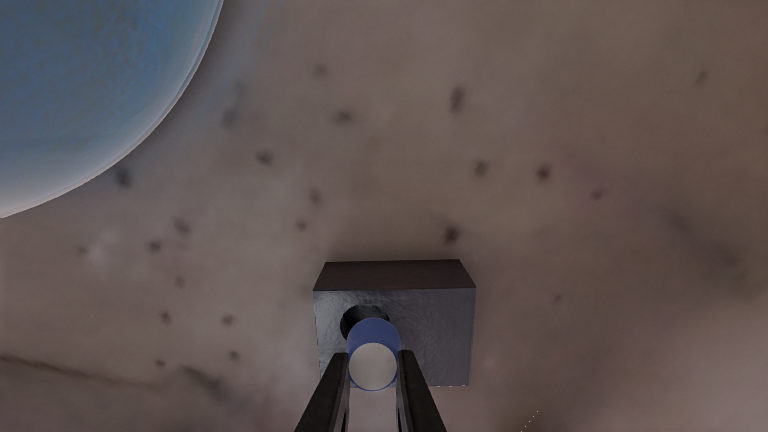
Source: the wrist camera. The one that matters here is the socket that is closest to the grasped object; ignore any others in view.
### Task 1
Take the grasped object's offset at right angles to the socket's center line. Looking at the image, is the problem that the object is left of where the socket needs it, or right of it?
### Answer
It's right of it.
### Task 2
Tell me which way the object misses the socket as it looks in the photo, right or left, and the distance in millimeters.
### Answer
Right, 3.7 millimeters
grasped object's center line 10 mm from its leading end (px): [373, 357]
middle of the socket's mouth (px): [365, 326]
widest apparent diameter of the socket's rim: 51 px
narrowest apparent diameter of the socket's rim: 44 px
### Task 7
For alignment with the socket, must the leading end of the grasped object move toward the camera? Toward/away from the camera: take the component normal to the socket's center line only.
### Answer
no
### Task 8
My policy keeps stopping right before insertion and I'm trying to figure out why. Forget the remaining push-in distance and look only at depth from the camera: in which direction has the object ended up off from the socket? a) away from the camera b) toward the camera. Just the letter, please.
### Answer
b
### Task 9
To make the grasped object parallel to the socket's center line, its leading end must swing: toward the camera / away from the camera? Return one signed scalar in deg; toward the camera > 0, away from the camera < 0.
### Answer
13.6
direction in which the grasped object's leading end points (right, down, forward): [-0.02, -0.02, 1.00]
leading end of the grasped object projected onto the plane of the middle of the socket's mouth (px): [374, 322]
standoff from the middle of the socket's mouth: 13.3 mm
